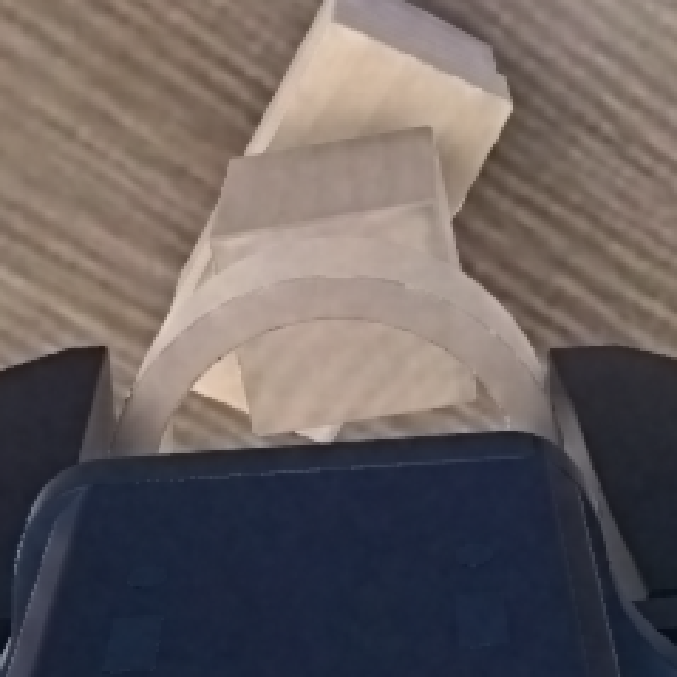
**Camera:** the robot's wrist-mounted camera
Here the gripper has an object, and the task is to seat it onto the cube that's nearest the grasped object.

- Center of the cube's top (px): (343, 322)
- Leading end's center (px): (342, 440)
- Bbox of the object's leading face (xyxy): [128, 235, 554, 639]
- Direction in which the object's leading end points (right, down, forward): [-0.07, -0.11, 0.99]
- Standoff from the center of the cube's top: 48.6 mm
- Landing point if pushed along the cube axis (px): (351, 254)
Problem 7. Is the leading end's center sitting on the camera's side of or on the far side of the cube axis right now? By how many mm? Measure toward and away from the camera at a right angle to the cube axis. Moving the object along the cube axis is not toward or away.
Camera's side, 9.4 mm
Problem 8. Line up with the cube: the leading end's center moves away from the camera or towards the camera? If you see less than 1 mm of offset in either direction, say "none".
Away
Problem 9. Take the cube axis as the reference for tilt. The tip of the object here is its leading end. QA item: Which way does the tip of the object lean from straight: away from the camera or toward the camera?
The tip leans 8.4° away from the camera.
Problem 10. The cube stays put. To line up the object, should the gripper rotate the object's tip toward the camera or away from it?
Rotate the tip 8.4° toward the camera.
